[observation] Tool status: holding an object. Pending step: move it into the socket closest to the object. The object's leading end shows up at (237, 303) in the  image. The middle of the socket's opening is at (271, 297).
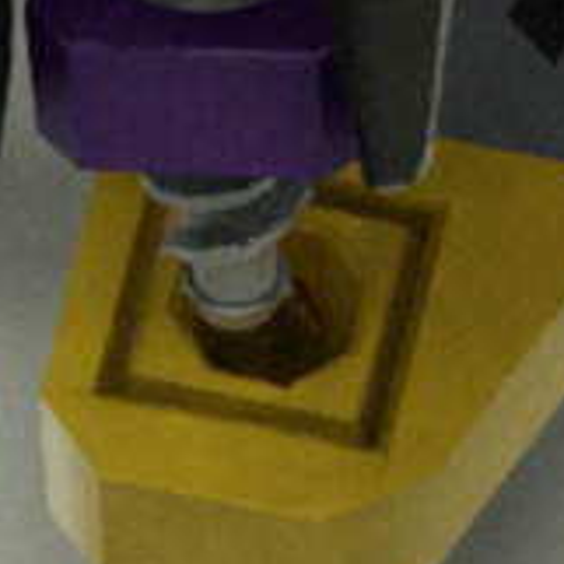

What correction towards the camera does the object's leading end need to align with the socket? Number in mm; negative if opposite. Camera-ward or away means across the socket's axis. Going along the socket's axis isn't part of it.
-4.8
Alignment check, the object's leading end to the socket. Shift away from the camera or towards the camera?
away
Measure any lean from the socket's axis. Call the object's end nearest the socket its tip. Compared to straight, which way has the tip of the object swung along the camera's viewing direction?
Toward the camera
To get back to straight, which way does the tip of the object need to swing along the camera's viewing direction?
Away from the camera
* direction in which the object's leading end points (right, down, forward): [0.07, 0.64, 0.77]
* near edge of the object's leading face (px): (236, 339)
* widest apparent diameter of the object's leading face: 95 px
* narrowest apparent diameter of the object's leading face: 70 px
